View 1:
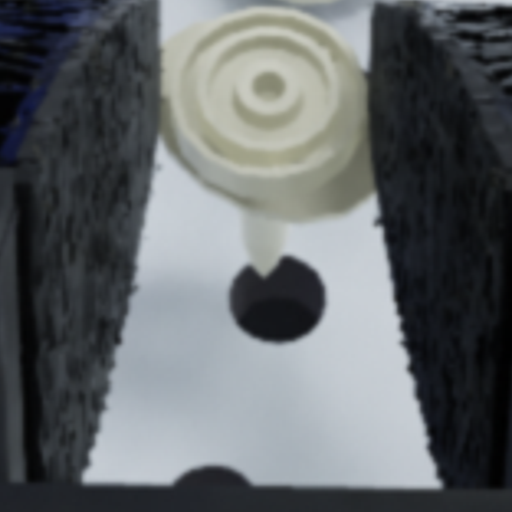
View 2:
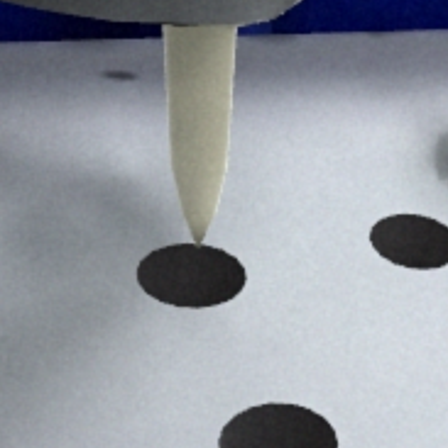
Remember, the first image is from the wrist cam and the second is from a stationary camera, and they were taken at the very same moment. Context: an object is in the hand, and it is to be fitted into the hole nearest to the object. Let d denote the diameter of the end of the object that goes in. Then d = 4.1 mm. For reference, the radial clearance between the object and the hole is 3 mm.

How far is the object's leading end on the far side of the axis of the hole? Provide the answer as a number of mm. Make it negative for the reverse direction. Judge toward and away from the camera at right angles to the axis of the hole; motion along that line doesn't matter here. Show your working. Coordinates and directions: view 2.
View 2: lower end at [198, 249], hole at [192, 274]
View 1: lower end at [263, 277], hole at [277, 298]
Let g be the gap along the axis, d the offset away from view 2's camera, and s the offset to the right in view 2
s ≈ 0.6 mm
In view 2 it looks 2.6 mm out along the axis: 0.76 g + 0.65 d = 2.6
In view 1 it looks -1.5 mm across the axis (right is positive): -0.84 d + 0.54 s = -1.5
Solving: g = 1.6 mm, d = 2.2 mm
Answer: 2.2
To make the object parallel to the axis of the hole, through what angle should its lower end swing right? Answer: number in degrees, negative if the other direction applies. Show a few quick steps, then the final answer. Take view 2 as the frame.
Lower end at [198, 249]
20 mm back along its center line: [199, 82]
If it were straight, that would be at [195, 80]
The difference has a component of 3.8 px right
At about 12.17 px/mm, that's 3.8 / 12.17 = 0.3 mm
Its rear end leans asin(0.3 / 20) = 1° that way, so its lower end points left
Answer: 1
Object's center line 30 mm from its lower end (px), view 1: [267, 136]
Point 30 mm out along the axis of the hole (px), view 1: [276, 162]
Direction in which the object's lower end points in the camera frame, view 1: [-0.02, 0.40, 0.92]
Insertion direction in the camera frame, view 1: [0.00, 0.39, 0.92]
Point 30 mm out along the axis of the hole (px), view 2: [187, 7]
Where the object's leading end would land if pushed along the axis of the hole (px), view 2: [198, 261]
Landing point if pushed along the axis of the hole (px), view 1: [263, 284]
